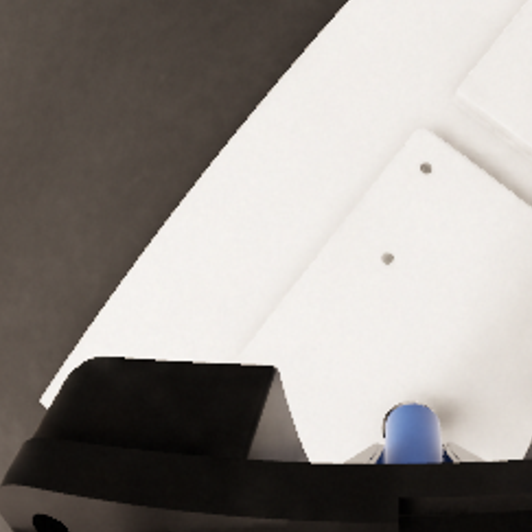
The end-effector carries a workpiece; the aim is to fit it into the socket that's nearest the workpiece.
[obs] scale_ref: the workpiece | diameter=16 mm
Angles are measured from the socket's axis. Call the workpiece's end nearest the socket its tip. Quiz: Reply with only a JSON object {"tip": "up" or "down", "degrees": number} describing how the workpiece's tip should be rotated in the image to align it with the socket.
{"tip": "down", "degrees": 15}
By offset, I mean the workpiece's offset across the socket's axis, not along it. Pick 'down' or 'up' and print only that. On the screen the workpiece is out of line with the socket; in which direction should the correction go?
down
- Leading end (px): (412, 426)
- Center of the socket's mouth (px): (410, 428)
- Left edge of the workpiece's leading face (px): (385, 426)
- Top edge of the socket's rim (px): (410, 401)
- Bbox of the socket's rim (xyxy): [382, 401, 438, 455]
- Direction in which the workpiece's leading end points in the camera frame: [0.00, -0.10, 0.99]
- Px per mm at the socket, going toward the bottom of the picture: 3.1
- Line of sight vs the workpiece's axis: 27°
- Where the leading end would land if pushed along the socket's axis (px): (412, 423)
